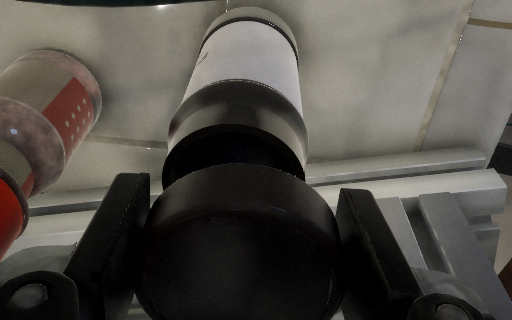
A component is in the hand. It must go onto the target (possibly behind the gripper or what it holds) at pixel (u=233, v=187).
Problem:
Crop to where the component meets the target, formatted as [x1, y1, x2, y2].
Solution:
[110, 10, 420, 320]
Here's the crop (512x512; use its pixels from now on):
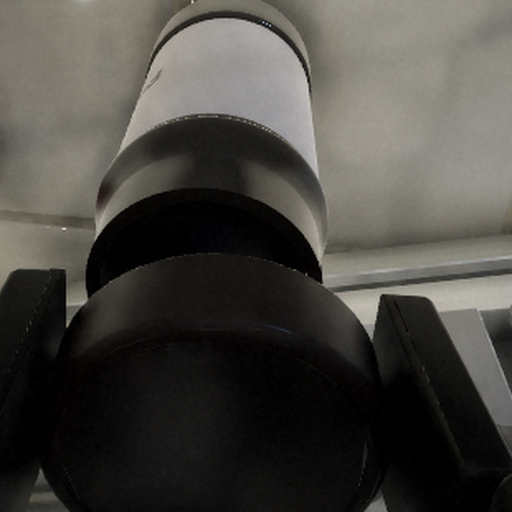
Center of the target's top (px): (204, 292)
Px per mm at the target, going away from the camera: 4.7
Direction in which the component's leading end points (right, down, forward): [0.01, -0.54, 0.84]
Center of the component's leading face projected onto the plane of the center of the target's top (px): (224, 285)
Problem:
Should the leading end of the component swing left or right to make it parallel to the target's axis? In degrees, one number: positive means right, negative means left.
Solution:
1
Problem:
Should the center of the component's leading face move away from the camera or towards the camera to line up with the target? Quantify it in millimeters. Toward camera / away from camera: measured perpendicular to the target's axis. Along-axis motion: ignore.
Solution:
1.9 mm away
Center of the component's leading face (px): (217, 385)
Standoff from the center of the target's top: 23.7 mm
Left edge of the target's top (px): (83, 282)
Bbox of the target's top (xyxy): [85, 188, 322, 379]
